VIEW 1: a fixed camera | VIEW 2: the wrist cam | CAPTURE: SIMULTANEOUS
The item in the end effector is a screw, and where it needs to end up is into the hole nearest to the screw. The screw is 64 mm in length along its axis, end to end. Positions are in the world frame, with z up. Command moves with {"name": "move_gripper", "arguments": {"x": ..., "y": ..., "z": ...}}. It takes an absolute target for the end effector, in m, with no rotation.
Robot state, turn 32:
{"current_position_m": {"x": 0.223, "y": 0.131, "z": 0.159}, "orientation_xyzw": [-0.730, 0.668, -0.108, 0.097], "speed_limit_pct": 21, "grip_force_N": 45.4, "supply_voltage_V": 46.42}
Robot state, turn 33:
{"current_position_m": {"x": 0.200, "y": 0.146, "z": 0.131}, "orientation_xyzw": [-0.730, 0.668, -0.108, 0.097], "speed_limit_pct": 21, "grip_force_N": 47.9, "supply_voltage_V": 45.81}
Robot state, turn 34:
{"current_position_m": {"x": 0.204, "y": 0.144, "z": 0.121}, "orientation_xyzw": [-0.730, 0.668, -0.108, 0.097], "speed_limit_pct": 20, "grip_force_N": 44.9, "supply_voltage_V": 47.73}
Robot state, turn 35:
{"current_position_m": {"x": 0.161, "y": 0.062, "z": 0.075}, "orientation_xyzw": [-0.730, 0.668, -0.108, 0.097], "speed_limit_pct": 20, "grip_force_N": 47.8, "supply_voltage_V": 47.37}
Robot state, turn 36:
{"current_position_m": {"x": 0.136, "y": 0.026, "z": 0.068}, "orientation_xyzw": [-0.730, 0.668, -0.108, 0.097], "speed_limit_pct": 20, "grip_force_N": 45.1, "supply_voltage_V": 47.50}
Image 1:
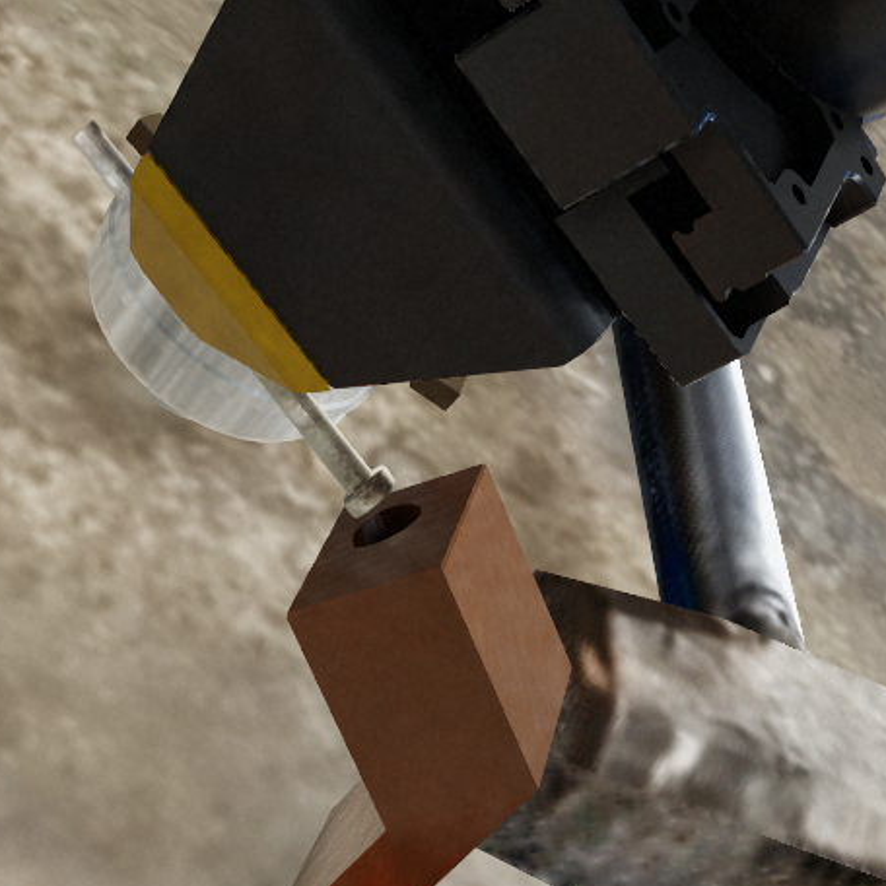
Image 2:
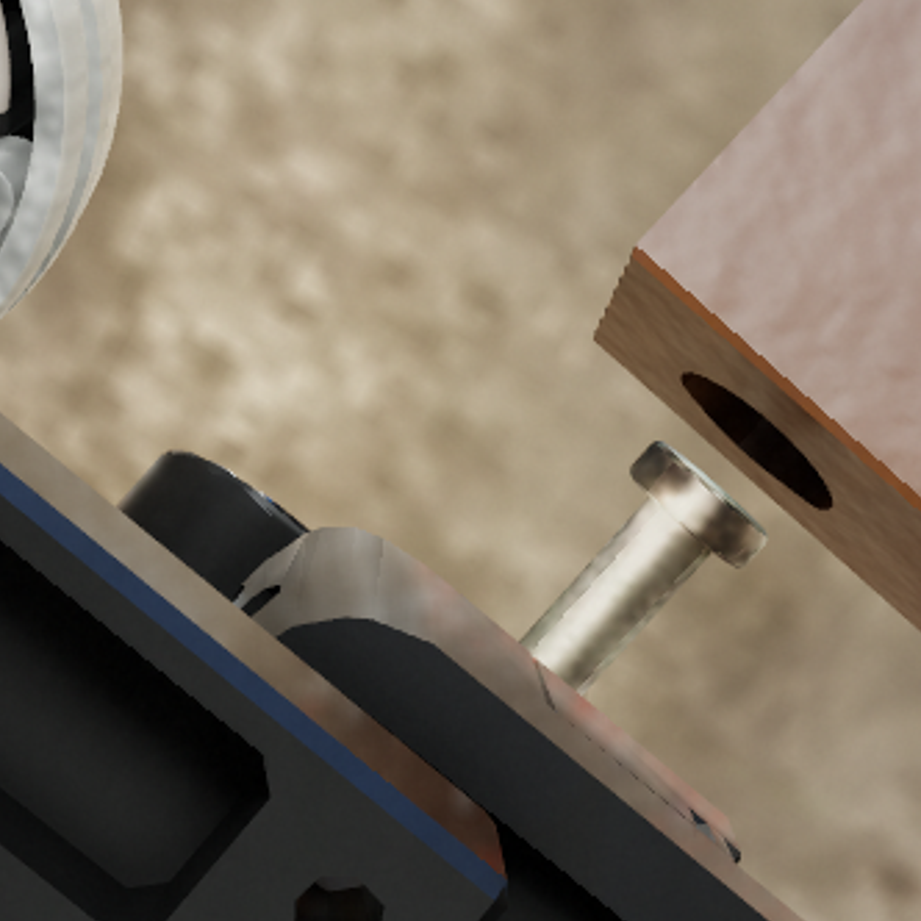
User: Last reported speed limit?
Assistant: 20%
